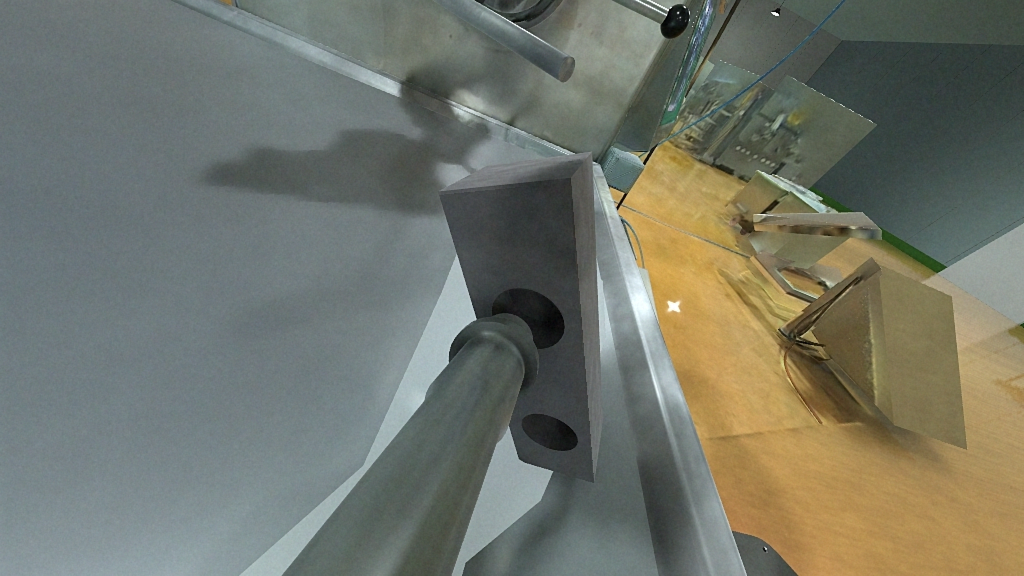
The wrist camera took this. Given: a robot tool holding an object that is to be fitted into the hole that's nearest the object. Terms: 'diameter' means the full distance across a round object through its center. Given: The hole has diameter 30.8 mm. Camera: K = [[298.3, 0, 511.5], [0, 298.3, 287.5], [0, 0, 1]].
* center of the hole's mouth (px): [526, 320]
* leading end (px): [506, 337]
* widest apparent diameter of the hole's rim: 77 px
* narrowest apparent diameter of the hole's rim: 55 px
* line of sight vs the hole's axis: 44°
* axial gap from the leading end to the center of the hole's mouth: 8.0 mm
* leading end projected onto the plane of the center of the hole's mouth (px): [514, 325]
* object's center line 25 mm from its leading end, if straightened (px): [479, 387]
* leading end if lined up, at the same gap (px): [520, 333]
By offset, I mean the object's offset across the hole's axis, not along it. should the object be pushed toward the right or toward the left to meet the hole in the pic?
toward the right
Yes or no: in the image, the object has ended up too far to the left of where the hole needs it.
Yes
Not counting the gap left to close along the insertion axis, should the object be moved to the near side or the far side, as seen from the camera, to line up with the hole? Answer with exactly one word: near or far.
near
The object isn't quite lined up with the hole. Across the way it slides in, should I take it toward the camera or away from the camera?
toward
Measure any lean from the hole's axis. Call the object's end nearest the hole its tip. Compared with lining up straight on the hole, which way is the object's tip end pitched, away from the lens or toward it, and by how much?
Away from the lens, 23°
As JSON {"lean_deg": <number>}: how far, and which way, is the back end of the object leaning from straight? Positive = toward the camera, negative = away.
{"lean_deg": 23}
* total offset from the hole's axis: 7.0 mm
